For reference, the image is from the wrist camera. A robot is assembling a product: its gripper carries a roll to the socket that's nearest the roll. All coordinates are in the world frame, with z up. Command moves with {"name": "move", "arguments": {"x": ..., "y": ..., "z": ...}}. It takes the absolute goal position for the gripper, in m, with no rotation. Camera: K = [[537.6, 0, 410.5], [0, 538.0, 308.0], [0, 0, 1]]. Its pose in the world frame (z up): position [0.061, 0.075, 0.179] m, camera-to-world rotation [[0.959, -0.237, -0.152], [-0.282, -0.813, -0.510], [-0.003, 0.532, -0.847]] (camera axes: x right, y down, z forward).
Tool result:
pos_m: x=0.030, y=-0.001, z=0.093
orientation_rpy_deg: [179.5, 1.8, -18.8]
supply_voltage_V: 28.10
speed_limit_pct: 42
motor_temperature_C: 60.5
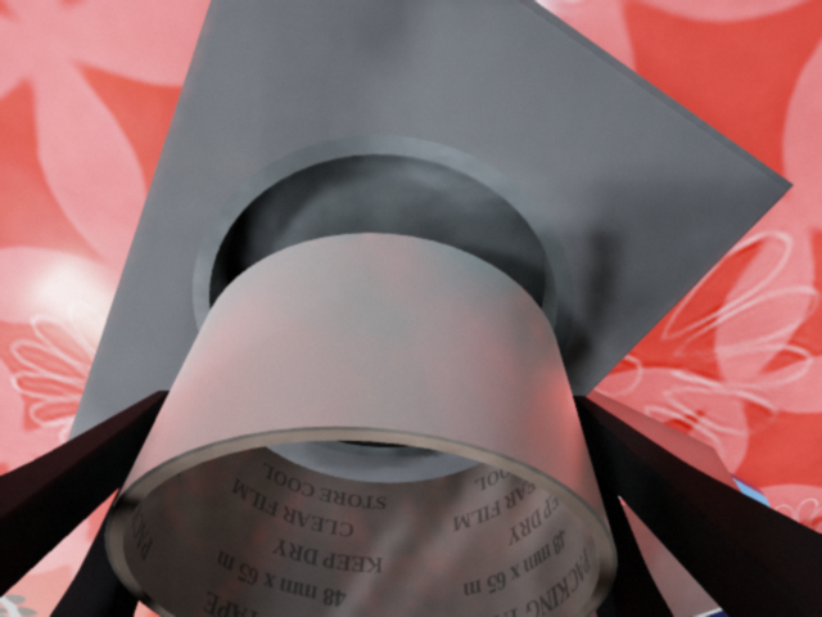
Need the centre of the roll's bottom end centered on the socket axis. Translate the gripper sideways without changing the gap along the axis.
{"name": "move", "arguments": {"x": 0.032, "y": 0.005, "z": 0.093}}
